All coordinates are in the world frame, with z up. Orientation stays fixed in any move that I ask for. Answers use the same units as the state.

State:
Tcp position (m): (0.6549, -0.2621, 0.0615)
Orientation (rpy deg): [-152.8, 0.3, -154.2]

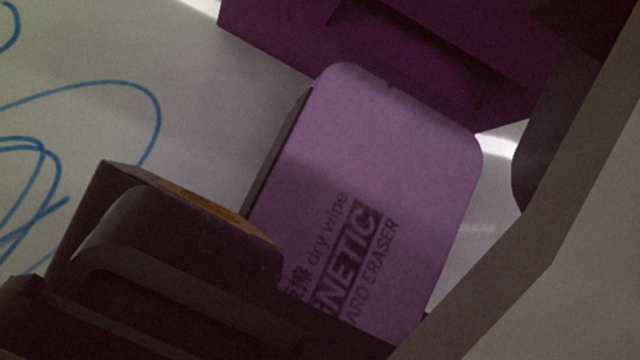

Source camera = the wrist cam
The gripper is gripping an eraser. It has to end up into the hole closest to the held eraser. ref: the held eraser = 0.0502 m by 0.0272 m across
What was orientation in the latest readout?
[-152.8, 0.3, -154.2]
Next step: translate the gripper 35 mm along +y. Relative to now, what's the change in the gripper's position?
(0.0000, 0.0350, 0.0000)
